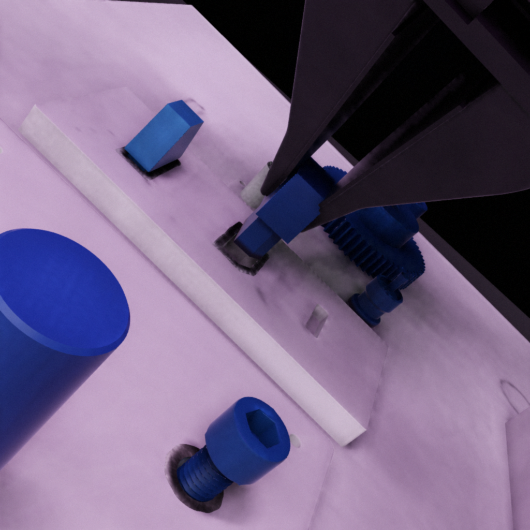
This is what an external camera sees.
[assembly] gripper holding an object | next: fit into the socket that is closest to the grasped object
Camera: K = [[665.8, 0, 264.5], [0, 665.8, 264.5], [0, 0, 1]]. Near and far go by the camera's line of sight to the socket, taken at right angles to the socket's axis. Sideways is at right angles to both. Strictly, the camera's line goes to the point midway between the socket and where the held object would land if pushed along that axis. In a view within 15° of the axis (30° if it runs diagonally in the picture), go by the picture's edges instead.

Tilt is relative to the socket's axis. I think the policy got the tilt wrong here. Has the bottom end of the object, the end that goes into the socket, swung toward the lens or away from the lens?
toward

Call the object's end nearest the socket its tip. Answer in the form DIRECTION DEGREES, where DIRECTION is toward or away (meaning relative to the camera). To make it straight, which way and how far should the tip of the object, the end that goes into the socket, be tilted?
away 2

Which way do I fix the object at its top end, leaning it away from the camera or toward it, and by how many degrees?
Toward the camera, 2°
